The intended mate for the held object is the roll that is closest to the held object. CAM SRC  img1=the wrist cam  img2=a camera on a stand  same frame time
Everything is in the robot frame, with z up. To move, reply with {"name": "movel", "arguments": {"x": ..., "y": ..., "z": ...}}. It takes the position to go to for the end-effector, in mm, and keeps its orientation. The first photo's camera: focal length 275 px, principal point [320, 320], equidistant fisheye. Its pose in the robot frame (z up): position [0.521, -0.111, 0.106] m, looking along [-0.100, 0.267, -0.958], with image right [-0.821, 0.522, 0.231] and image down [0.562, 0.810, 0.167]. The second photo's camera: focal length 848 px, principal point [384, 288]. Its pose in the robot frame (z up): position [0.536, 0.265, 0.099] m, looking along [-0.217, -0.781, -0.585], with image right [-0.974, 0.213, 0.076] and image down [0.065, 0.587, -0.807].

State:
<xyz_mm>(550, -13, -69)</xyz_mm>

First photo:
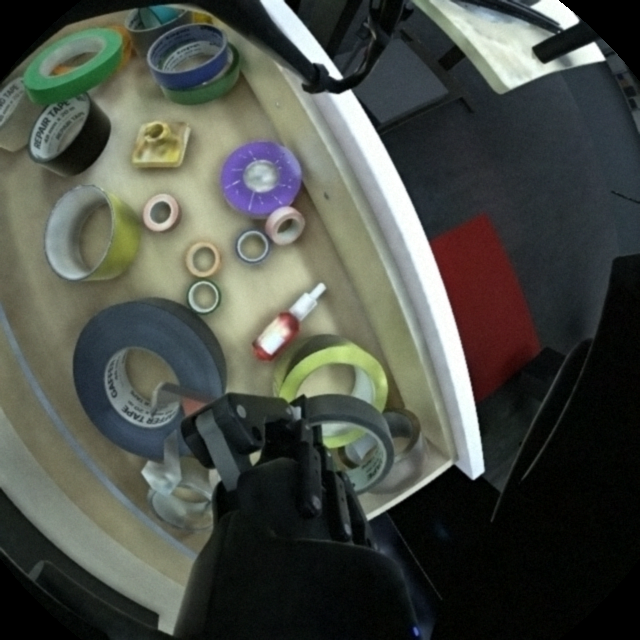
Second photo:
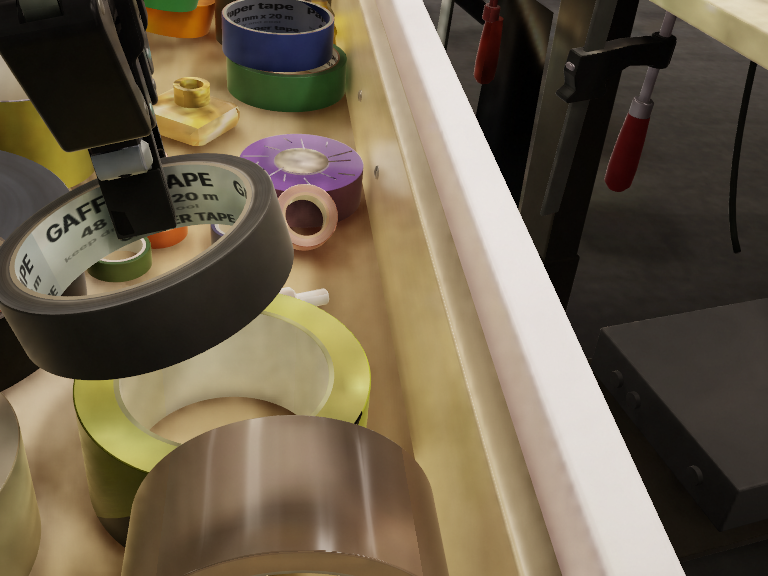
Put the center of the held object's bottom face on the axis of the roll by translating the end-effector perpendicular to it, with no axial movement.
{"name": "movel", "arguments": {"x": 529, "y": -16, "z": -69}}
